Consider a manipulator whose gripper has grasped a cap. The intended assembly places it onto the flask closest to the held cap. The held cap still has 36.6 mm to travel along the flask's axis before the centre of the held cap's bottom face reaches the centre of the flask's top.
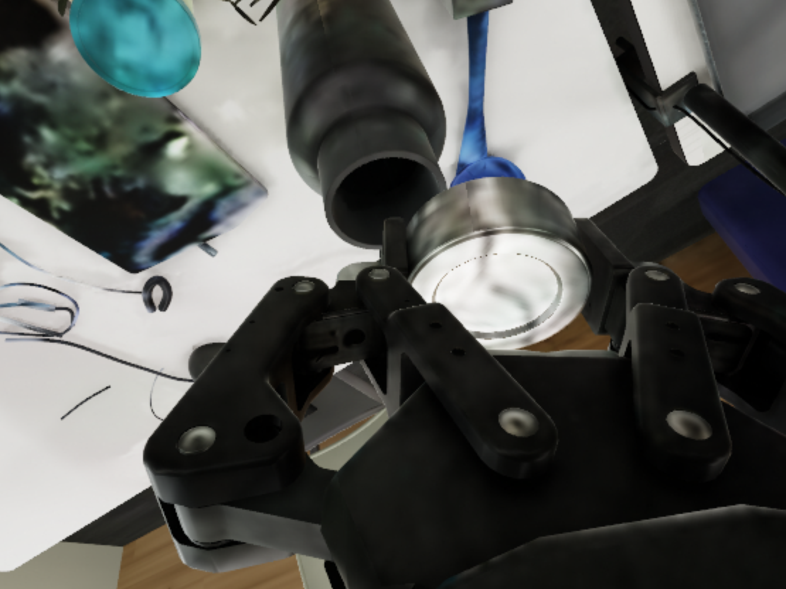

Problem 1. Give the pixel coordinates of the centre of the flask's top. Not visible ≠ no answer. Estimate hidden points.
x=386, y=205
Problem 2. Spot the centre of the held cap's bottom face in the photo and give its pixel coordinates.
x=486, y=247
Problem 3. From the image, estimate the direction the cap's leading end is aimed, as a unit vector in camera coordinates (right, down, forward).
[0.01, -0.73, 0.69]
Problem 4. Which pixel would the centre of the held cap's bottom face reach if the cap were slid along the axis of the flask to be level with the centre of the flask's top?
x=455, y=181
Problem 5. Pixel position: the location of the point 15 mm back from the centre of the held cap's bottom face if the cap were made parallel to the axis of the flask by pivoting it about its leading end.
x=501, y=280
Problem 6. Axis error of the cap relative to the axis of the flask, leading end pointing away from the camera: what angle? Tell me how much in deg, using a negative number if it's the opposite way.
5
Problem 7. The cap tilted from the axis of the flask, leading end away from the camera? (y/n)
yes
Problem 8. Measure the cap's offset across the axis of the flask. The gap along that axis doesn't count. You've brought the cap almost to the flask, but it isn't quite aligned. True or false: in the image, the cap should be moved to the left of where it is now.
True
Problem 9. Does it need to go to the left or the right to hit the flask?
left
